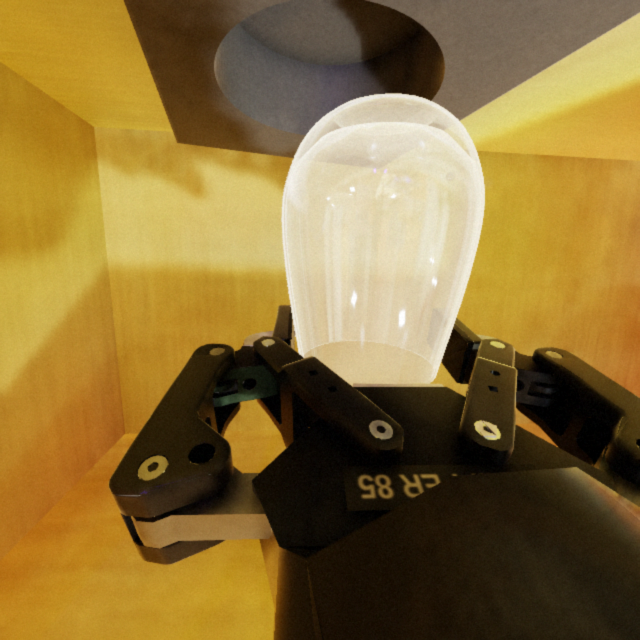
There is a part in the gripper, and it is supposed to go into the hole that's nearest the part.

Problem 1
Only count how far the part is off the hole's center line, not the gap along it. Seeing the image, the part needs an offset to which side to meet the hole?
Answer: The left

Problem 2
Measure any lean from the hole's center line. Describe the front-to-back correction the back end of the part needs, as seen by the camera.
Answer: Leaning toward the camera

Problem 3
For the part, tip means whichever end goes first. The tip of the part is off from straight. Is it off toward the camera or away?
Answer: toward

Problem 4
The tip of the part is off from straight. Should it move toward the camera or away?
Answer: away
